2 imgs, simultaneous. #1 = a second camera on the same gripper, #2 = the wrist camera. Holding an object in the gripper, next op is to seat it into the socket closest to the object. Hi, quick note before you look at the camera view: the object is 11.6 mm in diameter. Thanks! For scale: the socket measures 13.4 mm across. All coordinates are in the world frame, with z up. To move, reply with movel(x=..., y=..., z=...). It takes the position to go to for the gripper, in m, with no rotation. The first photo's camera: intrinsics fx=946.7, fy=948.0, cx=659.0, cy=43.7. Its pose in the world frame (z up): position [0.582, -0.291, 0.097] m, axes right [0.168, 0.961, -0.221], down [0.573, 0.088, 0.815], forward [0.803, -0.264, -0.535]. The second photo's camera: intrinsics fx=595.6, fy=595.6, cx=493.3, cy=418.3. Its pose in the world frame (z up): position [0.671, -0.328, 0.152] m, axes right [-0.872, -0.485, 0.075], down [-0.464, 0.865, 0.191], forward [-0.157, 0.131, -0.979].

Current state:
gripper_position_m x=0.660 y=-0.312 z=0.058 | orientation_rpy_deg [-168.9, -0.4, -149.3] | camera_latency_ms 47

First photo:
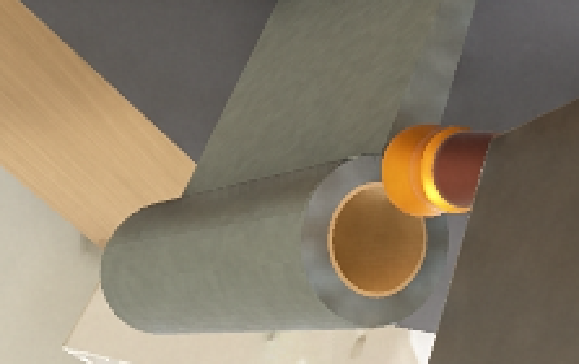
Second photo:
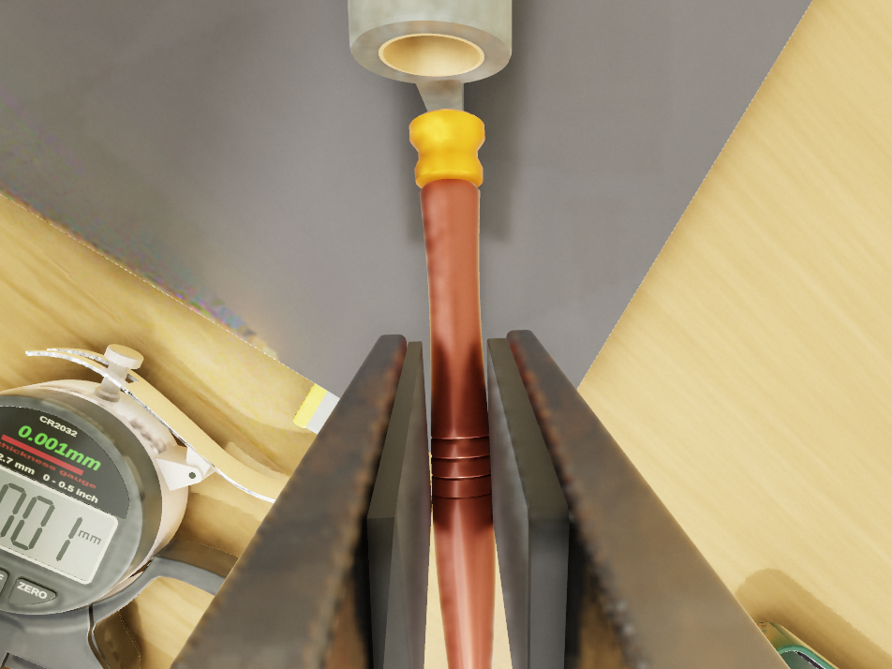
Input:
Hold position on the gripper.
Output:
movel(x=0.660, y=-0.312, z=0.058)
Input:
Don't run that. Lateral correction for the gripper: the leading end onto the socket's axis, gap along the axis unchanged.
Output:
movel(x=0.662, y=-0.311, z=0.066)
